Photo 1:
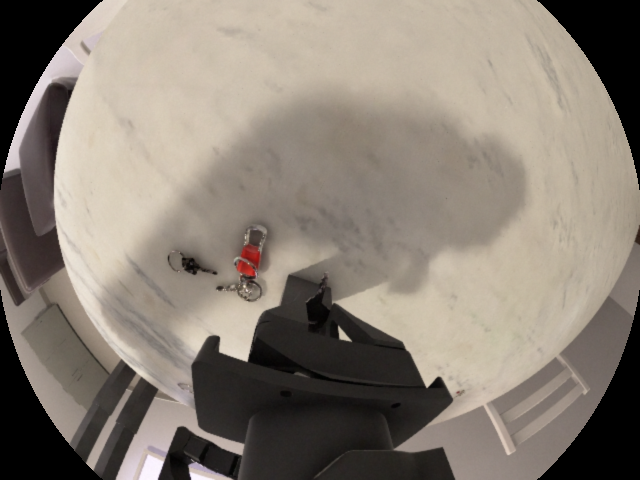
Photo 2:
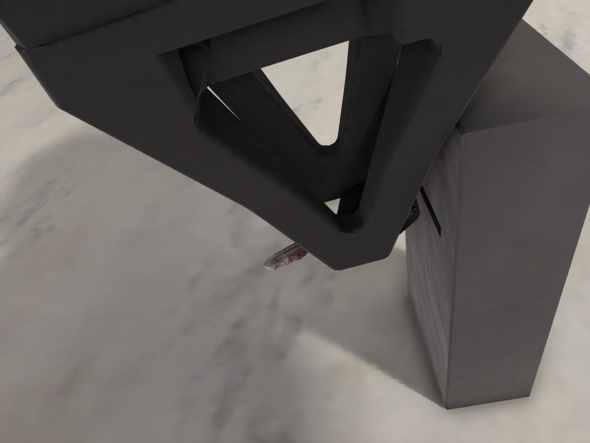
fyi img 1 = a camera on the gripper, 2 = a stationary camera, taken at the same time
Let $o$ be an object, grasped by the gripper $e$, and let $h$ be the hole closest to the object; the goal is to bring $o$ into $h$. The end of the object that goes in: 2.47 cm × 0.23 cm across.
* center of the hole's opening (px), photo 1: (304,327)
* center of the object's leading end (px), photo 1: (308,326)
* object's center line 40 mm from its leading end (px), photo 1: (325,279)
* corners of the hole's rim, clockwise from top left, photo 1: (288,321), (320,330), (320,333), (288,324)
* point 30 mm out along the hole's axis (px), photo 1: (317,299)
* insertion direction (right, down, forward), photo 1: [-0.35, 0.87, 0.35]
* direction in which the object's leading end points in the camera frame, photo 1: [-0.31, 0.95, -0.01]
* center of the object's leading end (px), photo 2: (412,191)
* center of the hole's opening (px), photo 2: (425,197)
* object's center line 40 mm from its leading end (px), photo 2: (281,257)
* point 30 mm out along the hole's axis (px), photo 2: (307,219)
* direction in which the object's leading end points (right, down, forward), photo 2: [0.84, -0.45, -0.30]
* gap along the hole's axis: 2.4 mm
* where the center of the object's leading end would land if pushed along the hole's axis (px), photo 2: (422,189)
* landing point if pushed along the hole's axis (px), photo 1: (307,328)

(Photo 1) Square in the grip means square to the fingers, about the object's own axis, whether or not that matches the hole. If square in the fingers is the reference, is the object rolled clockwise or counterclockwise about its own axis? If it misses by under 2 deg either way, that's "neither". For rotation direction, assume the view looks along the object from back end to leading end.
neither

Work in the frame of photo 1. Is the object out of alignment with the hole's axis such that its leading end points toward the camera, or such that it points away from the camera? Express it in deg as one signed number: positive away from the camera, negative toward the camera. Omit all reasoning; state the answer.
-20

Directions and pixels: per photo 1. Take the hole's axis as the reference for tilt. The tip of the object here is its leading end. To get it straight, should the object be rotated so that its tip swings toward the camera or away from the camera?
Away from the camera

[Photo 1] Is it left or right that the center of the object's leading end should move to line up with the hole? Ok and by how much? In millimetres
left, 2.7 mm

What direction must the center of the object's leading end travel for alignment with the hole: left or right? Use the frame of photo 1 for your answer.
left

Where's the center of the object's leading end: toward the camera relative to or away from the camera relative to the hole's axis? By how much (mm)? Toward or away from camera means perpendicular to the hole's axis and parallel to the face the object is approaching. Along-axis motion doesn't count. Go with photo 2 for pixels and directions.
away, 1.7 mm

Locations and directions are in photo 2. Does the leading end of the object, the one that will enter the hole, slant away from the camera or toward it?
toward
